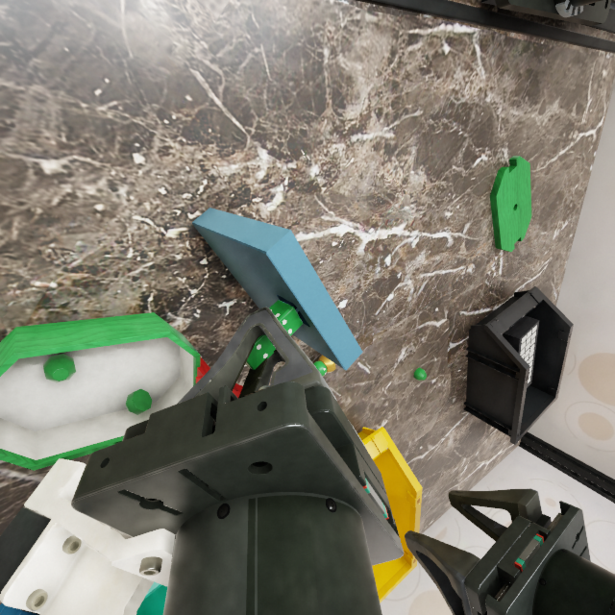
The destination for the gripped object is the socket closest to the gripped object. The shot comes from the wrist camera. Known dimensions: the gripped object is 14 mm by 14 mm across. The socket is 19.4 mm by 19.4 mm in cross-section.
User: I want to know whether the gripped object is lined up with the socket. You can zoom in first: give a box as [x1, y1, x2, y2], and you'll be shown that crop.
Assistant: [230, 270, 330, 370]
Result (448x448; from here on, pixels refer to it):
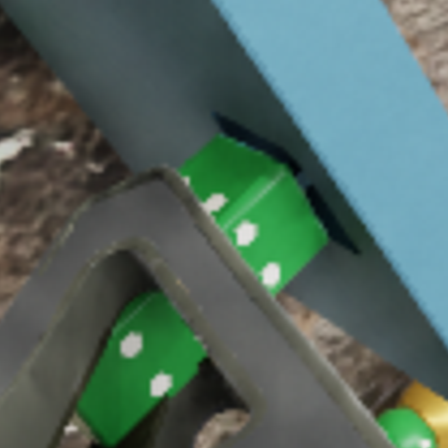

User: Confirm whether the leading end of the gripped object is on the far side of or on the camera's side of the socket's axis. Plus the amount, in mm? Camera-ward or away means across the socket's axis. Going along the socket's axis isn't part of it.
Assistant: Unclear from this view: somewhere between 12.0 mm to the camera's side and 1.0 mm to the camera's side. I'd look again from closer, or from another side.

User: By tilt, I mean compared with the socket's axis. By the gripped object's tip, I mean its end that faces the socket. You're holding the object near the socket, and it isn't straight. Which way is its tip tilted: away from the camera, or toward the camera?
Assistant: away

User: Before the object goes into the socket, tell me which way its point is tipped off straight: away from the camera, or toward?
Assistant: Away
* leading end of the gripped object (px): [275, 184]
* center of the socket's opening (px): [283, 181]
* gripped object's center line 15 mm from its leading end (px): [186, 270]
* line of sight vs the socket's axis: 78°
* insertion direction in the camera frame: [0.69, -0.68, 0.25]
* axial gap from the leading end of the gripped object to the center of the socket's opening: 1.6 mm
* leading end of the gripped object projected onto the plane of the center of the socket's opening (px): [285, 175]
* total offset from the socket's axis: 3.2 mm
